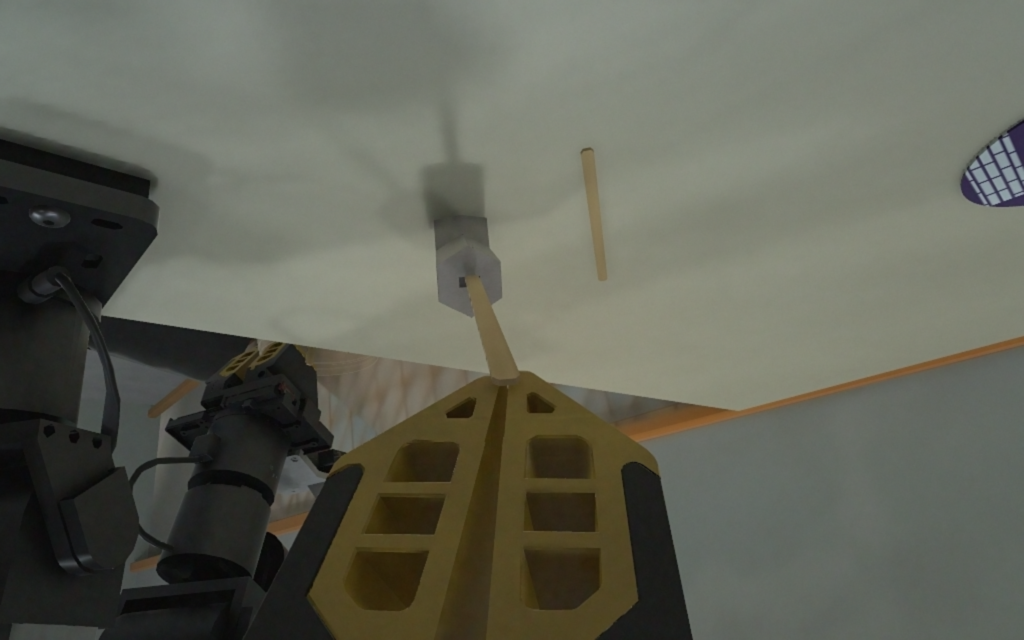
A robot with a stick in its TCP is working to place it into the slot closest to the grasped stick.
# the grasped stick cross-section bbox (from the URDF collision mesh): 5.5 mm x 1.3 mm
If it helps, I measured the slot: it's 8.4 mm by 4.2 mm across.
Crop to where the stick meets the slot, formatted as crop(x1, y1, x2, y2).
crop(420, 230, 520, 330)
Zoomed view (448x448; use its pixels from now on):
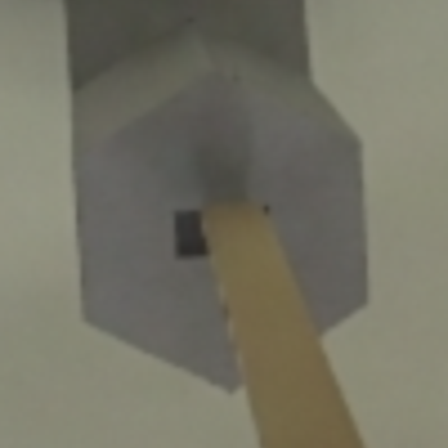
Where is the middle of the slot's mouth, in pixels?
[222, 232]
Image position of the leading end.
[231, 211]
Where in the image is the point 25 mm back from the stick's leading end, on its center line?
[246, 256]
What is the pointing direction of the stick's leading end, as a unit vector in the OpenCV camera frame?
[-0.11, -0.21, 0.97]
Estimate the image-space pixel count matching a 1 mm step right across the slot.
11.3
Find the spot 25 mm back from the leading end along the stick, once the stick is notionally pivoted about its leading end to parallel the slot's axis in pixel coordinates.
[248, 255]
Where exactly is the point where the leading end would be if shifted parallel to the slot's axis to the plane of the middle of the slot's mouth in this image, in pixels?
[230, 208]
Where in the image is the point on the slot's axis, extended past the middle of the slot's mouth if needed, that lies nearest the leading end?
[223, 234]
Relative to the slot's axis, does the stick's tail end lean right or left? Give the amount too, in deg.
0 degrees
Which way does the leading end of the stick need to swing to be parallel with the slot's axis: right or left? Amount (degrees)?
0 degrees
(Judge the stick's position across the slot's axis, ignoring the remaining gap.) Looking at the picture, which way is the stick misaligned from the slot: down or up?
Up
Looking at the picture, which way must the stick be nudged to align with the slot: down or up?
Down
